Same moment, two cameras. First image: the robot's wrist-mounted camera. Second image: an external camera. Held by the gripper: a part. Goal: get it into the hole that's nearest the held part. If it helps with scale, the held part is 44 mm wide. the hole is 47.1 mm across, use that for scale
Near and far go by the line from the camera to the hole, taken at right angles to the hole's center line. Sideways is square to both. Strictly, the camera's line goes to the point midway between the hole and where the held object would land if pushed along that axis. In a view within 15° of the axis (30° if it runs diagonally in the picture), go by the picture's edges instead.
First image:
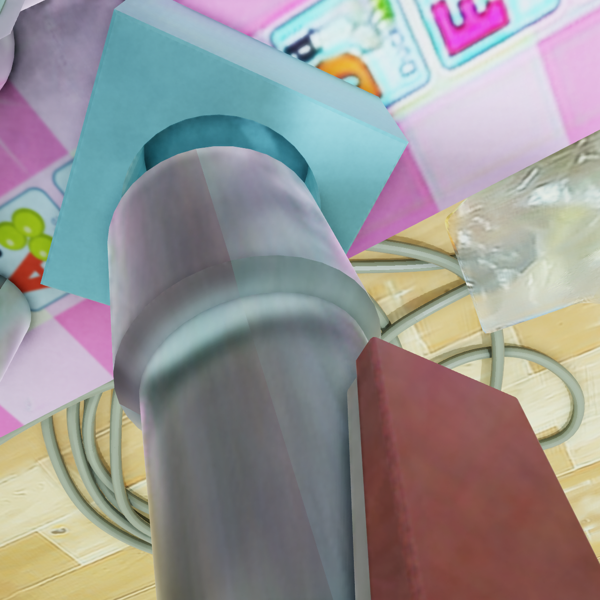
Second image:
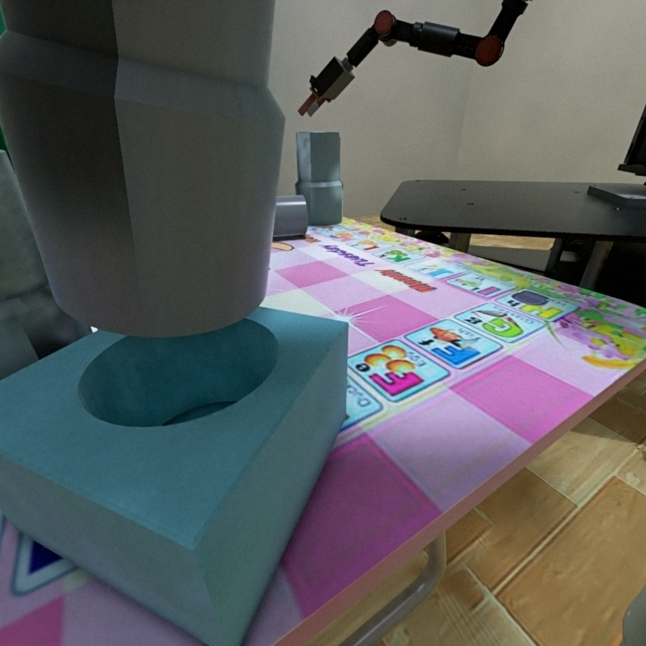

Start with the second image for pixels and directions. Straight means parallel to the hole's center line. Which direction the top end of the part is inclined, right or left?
It is inclined to the right.

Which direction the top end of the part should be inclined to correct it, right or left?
It should be inclined to the left.

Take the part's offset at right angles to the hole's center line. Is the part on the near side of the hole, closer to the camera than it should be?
No

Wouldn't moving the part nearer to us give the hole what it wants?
Yes

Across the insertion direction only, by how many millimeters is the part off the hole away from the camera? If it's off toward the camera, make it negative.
+2 mm

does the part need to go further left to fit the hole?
yes

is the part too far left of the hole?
no

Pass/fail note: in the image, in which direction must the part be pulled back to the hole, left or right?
Left

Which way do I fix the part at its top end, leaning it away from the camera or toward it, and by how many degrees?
Away from the camera, 10°

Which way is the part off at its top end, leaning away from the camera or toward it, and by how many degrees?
Toward the camera, 10°
